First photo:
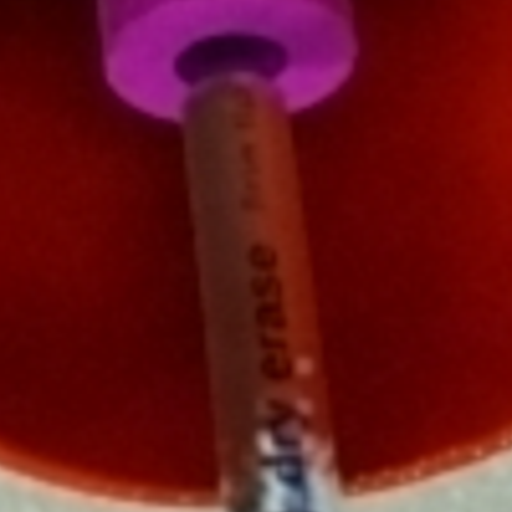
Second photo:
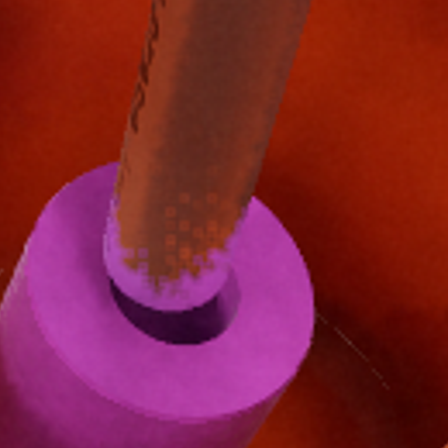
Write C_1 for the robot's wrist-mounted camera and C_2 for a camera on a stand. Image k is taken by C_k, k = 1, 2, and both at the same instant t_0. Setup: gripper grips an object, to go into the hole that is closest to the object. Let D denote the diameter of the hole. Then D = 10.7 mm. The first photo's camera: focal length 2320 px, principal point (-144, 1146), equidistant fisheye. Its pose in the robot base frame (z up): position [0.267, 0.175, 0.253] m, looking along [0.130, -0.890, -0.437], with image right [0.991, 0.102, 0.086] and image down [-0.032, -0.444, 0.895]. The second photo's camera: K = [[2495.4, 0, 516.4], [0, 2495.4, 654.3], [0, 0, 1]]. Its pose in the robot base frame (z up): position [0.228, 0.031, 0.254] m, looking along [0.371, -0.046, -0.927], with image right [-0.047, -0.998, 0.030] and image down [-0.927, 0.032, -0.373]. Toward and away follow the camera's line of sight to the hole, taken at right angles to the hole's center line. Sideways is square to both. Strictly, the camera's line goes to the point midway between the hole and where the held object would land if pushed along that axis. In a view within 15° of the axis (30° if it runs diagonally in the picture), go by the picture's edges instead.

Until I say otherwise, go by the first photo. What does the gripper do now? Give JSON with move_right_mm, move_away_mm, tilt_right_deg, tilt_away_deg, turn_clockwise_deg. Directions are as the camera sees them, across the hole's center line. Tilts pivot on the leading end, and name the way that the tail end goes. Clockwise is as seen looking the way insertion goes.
{"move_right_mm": 0.3, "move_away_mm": 2.5, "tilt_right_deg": 0, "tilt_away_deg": 8, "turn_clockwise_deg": 0}
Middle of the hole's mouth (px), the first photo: (231, 63)
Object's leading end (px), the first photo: (232, 100)
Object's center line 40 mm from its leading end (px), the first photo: (278, 471)
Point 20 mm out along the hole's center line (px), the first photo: (254, 249)
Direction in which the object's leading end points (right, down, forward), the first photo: [-0.02, -0.97, 0.24]
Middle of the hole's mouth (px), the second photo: (175, 285)
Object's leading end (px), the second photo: (166, 258)
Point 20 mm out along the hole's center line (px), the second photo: (248, 151)
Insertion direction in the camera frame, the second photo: [-0.38, 0.36, 0.85]
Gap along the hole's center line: 5.6 mm
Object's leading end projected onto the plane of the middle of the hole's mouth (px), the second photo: (147, 293)
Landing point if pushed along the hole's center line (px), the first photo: (226, 50)
